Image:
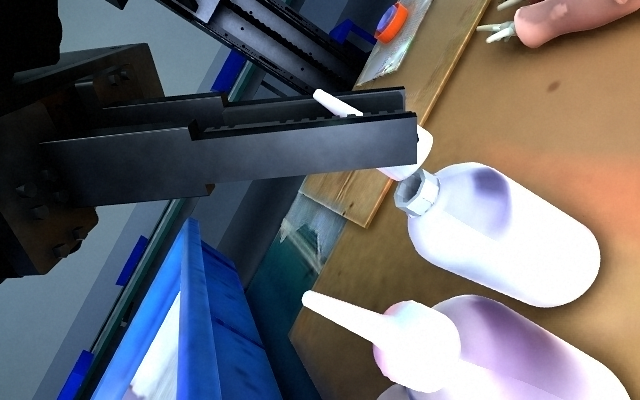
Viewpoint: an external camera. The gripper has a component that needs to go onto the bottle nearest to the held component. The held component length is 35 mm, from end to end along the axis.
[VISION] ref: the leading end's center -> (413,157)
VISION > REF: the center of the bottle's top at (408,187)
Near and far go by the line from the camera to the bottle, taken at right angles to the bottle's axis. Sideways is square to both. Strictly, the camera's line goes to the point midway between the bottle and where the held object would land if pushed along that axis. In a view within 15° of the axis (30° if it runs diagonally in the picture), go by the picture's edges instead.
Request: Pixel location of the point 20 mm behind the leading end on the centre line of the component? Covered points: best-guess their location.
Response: (360,121)
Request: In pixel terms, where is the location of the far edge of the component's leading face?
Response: (401,151)
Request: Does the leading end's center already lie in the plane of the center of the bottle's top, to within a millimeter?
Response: yes
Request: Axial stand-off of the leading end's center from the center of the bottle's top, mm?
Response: 0.2 mm
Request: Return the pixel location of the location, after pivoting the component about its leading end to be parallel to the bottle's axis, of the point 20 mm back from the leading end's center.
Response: (359,122)
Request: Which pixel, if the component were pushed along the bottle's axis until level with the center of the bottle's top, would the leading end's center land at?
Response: (414,158)
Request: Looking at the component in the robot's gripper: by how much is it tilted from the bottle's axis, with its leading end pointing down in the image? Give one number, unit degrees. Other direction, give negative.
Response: 1
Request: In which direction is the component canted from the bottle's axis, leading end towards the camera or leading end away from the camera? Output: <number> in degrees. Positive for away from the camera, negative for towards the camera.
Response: 0
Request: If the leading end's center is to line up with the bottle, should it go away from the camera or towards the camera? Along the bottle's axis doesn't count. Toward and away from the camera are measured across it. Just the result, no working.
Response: towards
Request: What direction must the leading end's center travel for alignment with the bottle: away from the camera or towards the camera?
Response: towards
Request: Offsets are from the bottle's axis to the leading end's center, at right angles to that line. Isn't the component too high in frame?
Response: Yes
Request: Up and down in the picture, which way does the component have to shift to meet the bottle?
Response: Down
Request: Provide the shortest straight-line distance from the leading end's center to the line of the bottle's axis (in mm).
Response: 10.2
